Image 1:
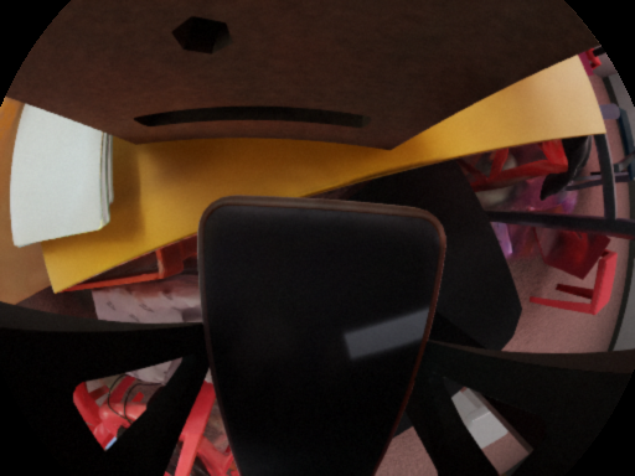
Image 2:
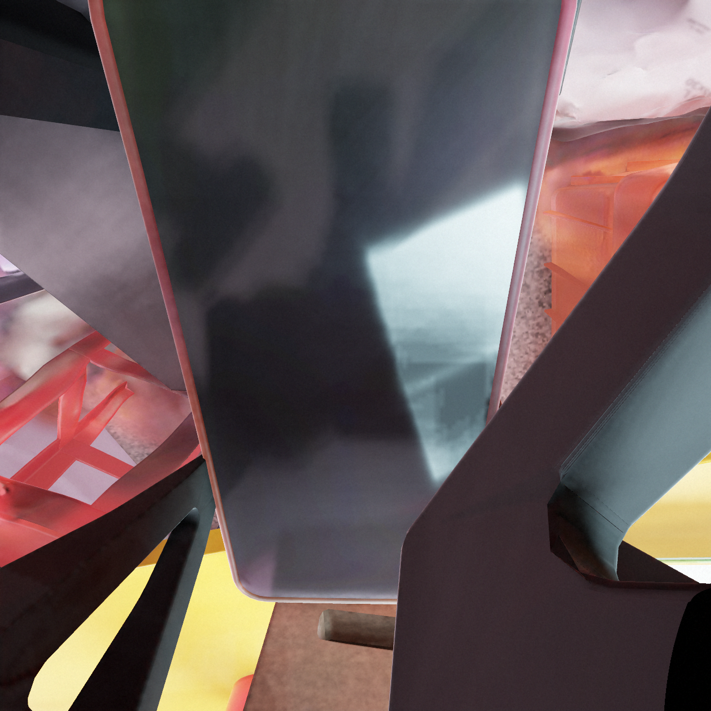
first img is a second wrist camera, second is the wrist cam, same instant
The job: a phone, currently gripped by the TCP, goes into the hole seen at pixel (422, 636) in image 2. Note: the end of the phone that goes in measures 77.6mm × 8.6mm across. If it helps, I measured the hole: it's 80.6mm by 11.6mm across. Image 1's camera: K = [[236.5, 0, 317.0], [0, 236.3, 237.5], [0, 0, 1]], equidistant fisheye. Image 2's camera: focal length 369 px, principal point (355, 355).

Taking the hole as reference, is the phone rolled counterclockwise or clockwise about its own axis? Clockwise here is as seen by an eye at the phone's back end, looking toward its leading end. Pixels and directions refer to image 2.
Counterclockwise
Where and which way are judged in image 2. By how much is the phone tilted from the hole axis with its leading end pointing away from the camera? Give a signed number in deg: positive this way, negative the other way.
-1
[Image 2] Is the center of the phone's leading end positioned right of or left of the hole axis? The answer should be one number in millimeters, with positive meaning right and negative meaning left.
-27.6
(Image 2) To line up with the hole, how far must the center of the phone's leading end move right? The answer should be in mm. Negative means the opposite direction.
27.6
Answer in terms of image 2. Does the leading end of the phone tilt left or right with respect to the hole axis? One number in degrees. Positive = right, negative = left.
0
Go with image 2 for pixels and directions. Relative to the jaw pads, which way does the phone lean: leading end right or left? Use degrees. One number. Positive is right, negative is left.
1
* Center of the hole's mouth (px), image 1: (242, 113)
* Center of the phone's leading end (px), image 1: (326, 199)
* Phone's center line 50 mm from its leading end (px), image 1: (315, 351)
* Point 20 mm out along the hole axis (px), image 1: (235, 174)
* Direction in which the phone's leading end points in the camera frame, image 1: [0.07, -0.99, -0.12]
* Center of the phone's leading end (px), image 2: (348, 594)
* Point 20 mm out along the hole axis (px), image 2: (426, 605)
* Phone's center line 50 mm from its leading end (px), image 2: (345, 487)
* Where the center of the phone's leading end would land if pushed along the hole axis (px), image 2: (349, 635)
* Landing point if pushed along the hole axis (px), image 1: (331, 114)
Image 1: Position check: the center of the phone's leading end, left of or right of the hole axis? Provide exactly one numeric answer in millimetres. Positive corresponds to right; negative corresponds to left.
27.3
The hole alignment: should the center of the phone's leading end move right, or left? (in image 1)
Left
